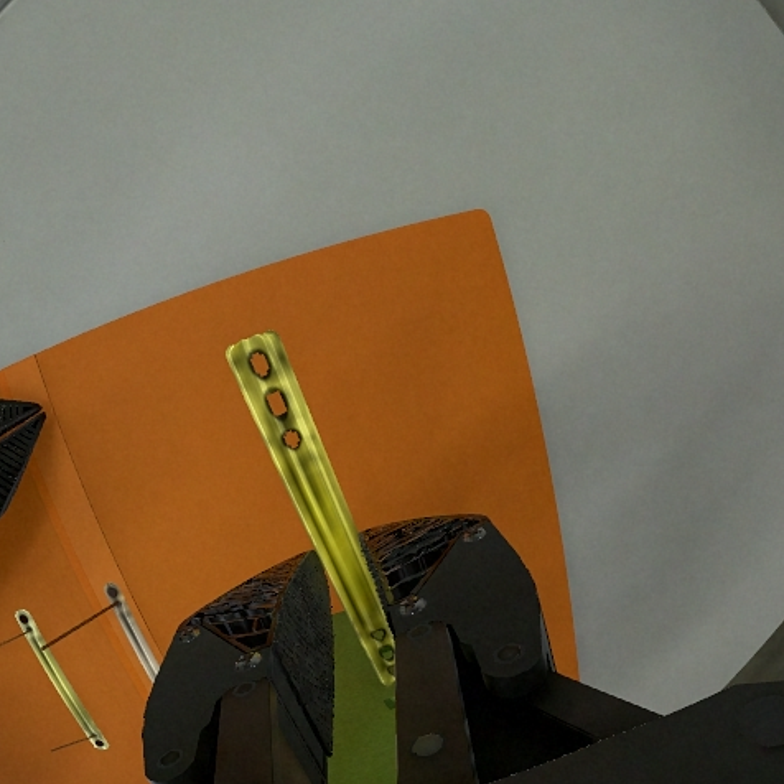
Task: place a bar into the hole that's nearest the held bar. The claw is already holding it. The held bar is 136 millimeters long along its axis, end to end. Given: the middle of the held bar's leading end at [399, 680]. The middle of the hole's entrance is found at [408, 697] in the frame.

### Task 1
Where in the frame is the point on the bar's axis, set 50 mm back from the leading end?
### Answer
[359, 593]

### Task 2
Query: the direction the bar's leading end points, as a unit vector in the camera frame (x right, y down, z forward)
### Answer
[0.30, 0.80, 0.52]

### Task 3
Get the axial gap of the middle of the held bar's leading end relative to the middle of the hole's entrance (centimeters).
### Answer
0.74 cm

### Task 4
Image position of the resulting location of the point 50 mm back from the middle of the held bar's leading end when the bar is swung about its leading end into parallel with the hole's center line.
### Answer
[358, 568]

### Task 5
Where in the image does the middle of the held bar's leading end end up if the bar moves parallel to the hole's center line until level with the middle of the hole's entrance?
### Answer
[405, 694]

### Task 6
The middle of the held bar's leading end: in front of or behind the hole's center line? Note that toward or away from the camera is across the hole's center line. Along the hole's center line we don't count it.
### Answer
Behind

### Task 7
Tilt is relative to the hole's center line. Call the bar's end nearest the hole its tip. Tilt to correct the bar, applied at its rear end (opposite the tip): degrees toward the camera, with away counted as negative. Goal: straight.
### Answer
-15°
